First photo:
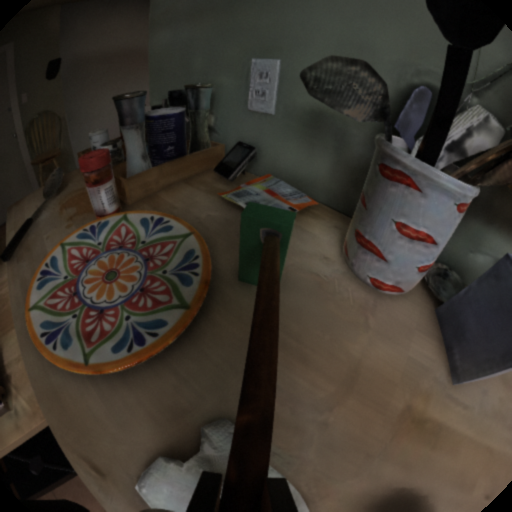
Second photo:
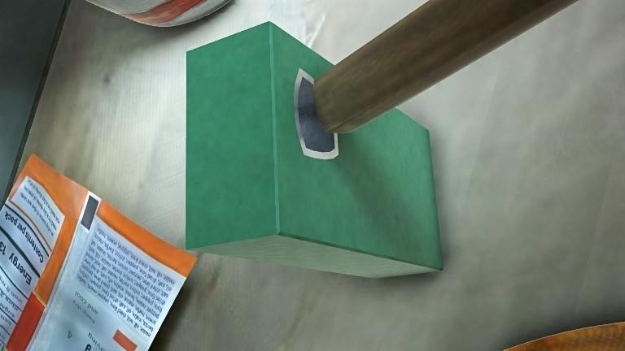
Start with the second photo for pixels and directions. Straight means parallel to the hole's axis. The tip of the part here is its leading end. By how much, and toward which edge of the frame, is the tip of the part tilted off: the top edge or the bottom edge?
14° toward the bottom edge
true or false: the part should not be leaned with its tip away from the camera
true
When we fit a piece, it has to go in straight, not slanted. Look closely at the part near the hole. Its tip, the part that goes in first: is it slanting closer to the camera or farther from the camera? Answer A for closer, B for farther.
B
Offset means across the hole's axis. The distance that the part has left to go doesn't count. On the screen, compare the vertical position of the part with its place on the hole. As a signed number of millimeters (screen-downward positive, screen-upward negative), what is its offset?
-1 mm
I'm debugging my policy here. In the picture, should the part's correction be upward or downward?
Downward
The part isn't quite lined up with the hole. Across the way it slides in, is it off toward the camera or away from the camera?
away
